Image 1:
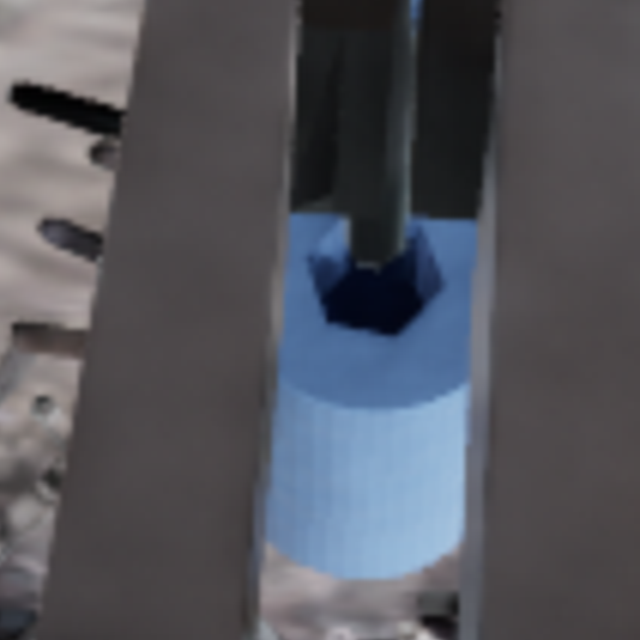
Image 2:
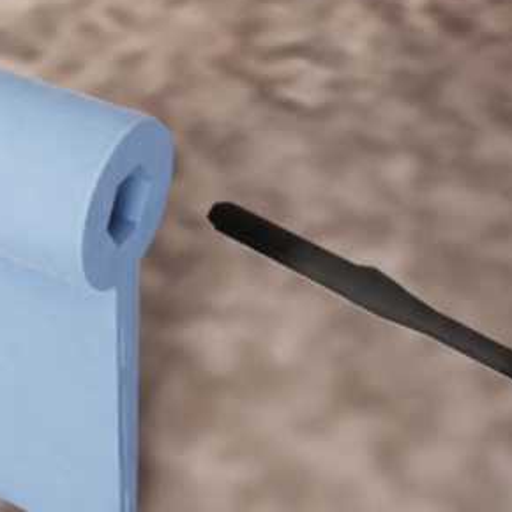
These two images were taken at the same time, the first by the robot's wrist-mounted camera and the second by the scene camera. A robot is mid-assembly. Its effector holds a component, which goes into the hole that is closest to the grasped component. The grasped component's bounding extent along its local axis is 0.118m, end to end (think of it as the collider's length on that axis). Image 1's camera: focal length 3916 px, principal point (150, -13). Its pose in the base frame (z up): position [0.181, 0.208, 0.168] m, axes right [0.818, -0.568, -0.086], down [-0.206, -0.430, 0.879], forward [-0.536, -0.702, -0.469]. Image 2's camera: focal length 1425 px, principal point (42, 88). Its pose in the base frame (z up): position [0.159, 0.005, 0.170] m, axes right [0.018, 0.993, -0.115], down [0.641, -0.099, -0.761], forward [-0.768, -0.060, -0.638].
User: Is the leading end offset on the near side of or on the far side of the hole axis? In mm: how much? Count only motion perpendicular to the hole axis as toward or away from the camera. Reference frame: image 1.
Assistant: 4 mm to the near side

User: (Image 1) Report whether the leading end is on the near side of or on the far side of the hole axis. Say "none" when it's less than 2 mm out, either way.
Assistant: Near side

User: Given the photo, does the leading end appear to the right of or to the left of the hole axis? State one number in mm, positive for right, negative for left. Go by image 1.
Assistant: 0

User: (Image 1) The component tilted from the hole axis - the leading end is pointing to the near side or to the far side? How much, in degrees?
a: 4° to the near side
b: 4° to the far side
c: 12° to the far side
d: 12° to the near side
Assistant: d

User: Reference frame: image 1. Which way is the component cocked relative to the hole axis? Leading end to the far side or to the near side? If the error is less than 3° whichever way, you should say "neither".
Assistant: Near side
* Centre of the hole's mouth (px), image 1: (374, 272)
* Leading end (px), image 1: (372, 257)
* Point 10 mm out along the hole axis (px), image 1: (379, 210)
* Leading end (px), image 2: (211, 210)
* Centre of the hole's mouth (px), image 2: (129, 205)
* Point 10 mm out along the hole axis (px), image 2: (209, 234)
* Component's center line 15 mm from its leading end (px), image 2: (339, 276)
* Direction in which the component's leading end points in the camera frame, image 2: [-0.84, -0.43, 0.33]
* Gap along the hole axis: 10 mm
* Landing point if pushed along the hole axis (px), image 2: (127, 181)
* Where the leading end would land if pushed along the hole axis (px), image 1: (367, 320)
